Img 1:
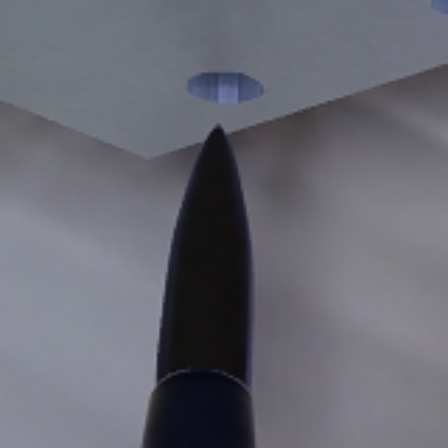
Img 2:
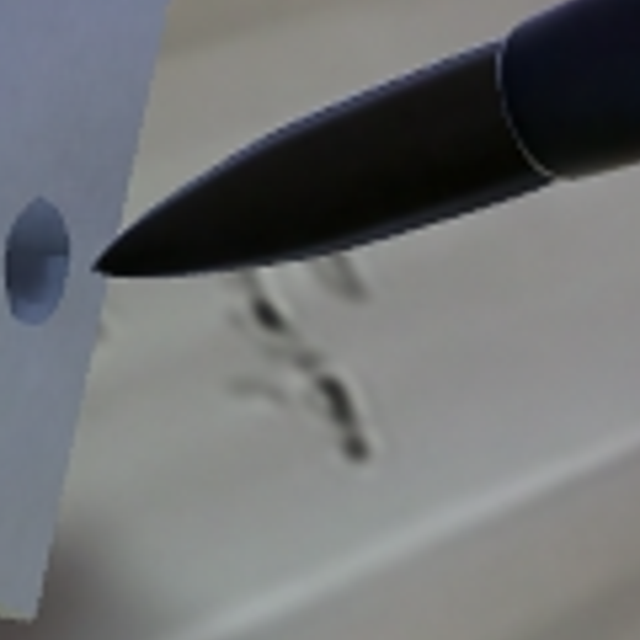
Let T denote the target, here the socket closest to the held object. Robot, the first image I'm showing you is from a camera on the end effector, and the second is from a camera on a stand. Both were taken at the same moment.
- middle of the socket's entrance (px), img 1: [224, 87]
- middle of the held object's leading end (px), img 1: [218, 126]
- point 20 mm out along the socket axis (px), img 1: [215, 264]
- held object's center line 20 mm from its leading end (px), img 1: [209, 269]
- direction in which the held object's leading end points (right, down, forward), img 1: [0.05, -0.65, 0.76]
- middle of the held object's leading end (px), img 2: [94, 268]
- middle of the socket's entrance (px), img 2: [37, 262]
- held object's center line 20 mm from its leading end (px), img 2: [333, 180]
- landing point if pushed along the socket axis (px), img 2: [33, 262]
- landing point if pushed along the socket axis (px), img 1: [220, 86]
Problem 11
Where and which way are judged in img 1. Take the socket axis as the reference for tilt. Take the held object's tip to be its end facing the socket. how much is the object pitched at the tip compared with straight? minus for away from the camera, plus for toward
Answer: -23°
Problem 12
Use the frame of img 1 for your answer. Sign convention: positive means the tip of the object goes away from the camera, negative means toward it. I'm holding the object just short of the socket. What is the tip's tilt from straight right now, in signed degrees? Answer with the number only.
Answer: 23
